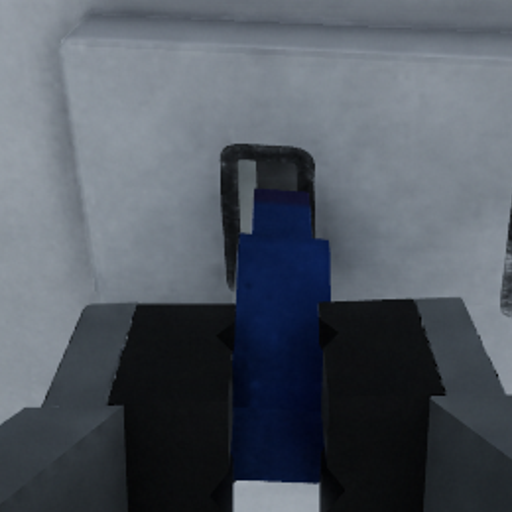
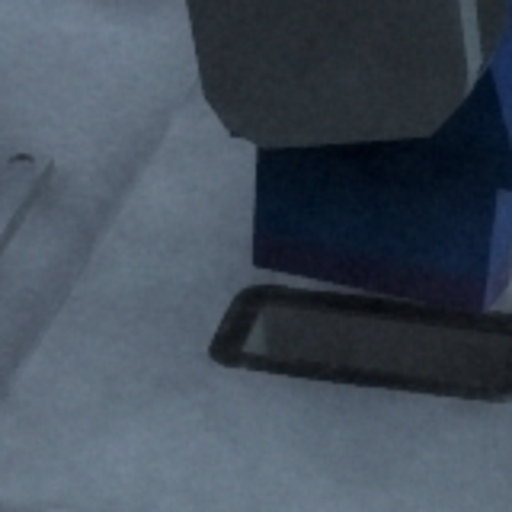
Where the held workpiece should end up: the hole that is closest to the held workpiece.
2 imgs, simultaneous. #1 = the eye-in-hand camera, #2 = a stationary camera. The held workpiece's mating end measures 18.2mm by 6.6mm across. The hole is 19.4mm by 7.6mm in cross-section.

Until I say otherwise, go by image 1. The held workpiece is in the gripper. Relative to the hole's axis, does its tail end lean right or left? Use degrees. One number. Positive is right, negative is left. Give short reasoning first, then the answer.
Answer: Leading end at (274, 249)
20 mm back along its center line: (275, 385)
If it were straight, that would be at (240, 379)
The difference has a component of 35.5 px right
At about 10.12 px/mm, that's 35.5 / 10.12 = 3.5 mm
Its tail end leans asin(3.5 / 20) = 10° that way, so its leading end points left
Answer: 10
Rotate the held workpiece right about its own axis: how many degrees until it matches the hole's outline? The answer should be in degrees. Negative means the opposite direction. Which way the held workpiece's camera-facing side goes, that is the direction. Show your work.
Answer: Across its leading end, its midline runs from (247, 248) to (300, 251)
Matched to the hole, that would run from (247, 250) to (300, 248)
So it's rolled about 8° right
Answer: -8
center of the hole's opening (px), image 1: (268, 225)
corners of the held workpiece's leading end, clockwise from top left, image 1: (253, 187), (309, 191), (292, 306), (241, 303)
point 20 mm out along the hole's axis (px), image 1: (235, 343)
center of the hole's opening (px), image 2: (378, 341)
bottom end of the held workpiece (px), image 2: (381, 275)
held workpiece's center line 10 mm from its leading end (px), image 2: (391, 147)
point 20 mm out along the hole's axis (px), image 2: (379, 101)
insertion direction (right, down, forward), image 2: [-0.04, 0.83, 0.56]
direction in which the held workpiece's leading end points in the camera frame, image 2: [-0.10, 0.90, 0.42]
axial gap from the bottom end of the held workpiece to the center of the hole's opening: 4.8 mm
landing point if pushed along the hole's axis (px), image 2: (380, 330)
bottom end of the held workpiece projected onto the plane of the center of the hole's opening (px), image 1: (280, 225)
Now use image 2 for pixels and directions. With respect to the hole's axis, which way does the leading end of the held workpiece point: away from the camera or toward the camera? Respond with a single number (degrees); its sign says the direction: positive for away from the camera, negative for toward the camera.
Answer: -9
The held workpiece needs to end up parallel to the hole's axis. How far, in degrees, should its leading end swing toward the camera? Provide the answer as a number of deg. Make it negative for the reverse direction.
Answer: -9
